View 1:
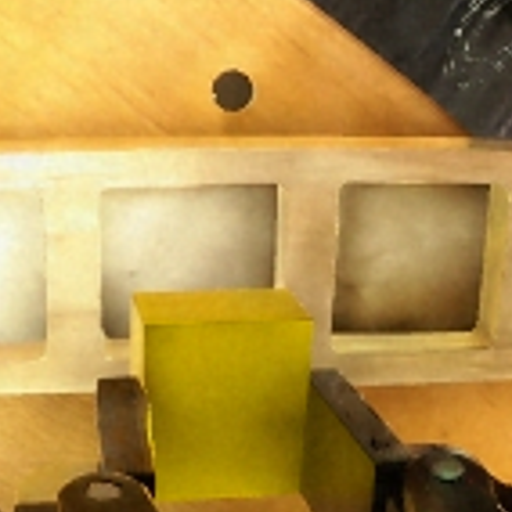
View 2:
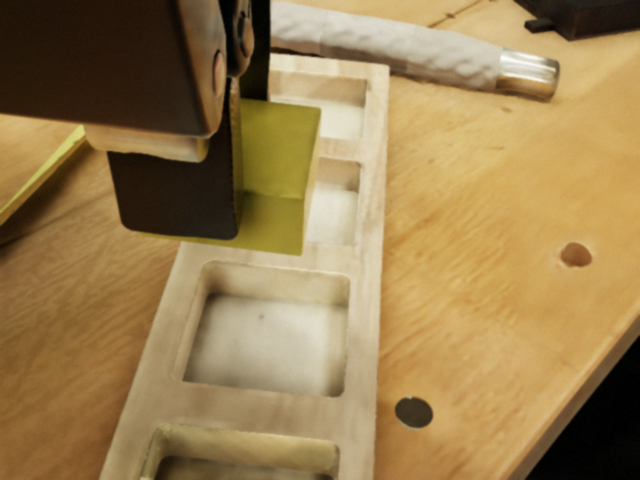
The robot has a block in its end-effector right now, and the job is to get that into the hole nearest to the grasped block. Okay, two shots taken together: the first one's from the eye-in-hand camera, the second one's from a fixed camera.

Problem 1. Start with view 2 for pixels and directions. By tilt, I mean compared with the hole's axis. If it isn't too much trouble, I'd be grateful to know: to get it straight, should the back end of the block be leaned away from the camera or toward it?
Away

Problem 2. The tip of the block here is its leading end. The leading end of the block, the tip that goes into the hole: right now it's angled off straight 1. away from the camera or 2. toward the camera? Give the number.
1

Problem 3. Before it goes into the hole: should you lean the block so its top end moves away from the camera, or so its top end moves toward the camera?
away

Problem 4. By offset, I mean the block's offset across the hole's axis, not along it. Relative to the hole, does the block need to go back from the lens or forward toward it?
Forward toward the lens, 1.7 mm.

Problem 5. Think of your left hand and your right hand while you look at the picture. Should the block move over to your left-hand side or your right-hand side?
It should move over to the right-hand side.

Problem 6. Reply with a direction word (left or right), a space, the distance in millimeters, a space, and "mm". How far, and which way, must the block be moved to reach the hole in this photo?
right 7.9 mm
